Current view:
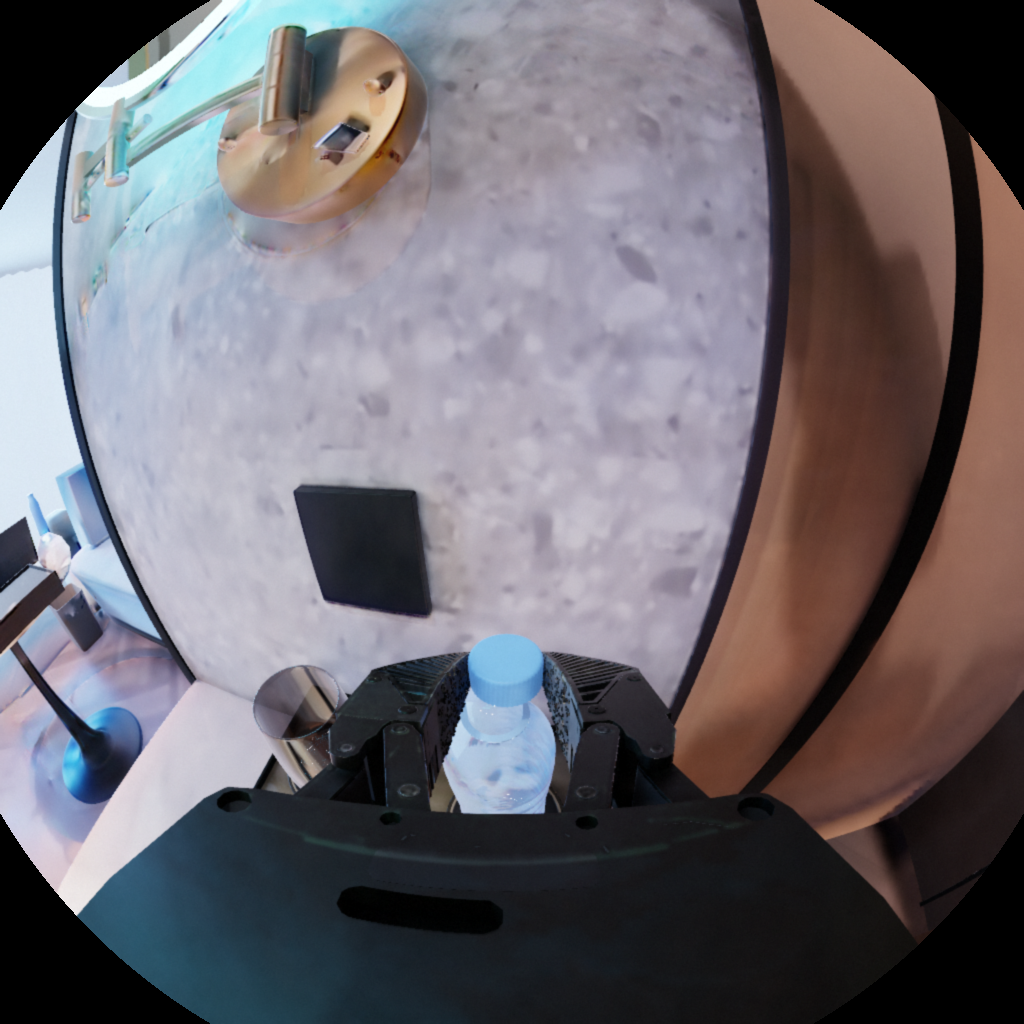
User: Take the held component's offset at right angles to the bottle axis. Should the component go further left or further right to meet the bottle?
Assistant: left
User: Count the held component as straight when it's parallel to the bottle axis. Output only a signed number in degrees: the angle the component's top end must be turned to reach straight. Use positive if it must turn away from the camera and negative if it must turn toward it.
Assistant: -4
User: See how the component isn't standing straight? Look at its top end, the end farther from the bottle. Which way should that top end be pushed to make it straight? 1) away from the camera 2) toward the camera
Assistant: 2
